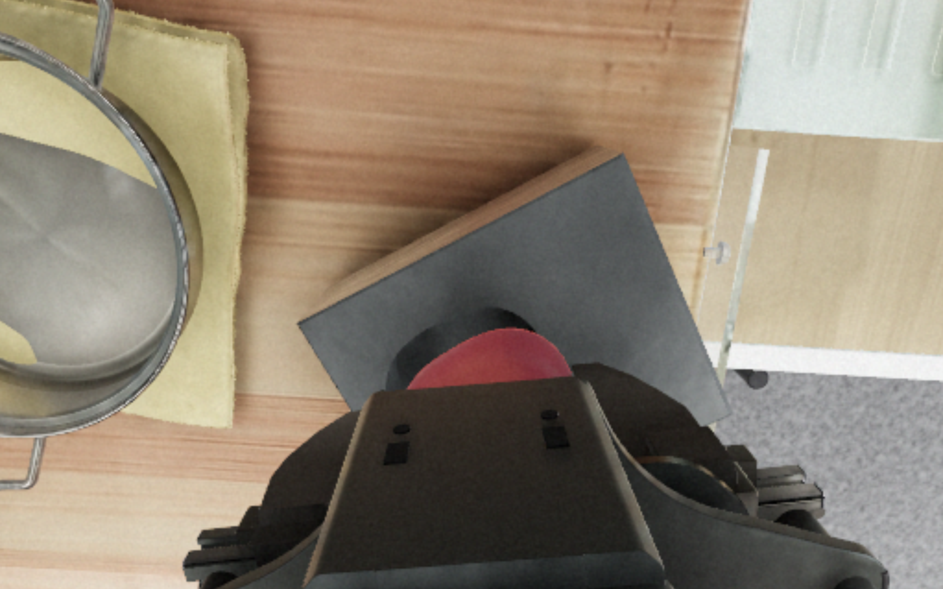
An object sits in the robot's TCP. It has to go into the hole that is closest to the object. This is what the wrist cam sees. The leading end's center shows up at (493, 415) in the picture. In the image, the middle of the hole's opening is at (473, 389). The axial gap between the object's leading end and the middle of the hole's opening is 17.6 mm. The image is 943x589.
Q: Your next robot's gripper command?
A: Move the object 5.0 mm to the left. Then guide it straight in.
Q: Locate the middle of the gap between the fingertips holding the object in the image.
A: (489, 433)
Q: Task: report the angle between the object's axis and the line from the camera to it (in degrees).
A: 22°
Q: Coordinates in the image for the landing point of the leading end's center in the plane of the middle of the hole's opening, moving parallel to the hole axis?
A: (492, 389)
